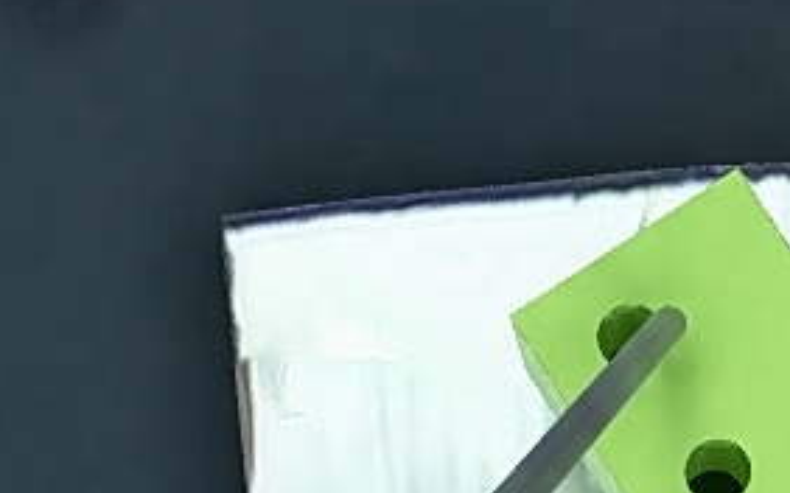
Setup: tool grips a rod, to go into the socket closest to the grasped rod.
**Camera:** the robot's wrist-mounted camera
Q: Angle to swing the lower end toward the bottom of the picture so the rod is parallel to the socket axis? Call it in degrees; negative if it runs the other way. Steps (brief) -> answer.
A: Lower end at [669, 324]
50 mm back along its center line: [599, 407]
If it were straight, that would be at [670, 244]
The difference has a component of 153.5 px toward the bottom of the picture
At about 8.36 px/mm, that's 153.5 / 8.36 = 18.4 mm
Its top leans asin(18.4 / 50) = 22° that way, so its lower end points toward the top of the picture
=> 22
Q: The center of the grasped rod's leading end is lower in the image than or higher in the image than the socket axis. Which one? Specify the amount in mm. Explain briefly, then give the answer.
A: Lower end at [669, 324], socket at [630, 337]
Gap along the axis ≈ 3.0 mm
Pushed straight in, it lands at [669, 328]
Its miss has a component of 7.7 px toward the top of the picture
Scale that way ≈ 7.23 px/mm
Offset = 7.7 / 7.23 = 1.1 mm
=> 1.1 mm higher
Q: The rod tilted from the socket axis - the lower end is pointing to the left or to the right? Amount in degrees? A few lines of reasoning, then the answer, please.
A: Lower end at [669, 324]
50 mm back along its center line: [599, 407]
If it were straight, that would be at [670, 244]
The difference has a component of 72.2 px to the left
At about 8.52 px/mm, that's 72.2 / 8.52 = 8.5 mm
Its top leans asin(8.5 / 50) = 10° that way, so its lower end points to the right
=> 10° right
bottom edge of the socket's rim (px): [630, 370]
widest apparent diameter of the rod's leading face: 37 px
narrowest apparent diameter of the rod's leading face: 36 px
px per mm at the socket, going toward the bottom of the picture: 7.2
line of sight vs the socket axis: 10°
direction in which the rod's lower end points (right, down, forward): [0.32, -0.33, 0.89]
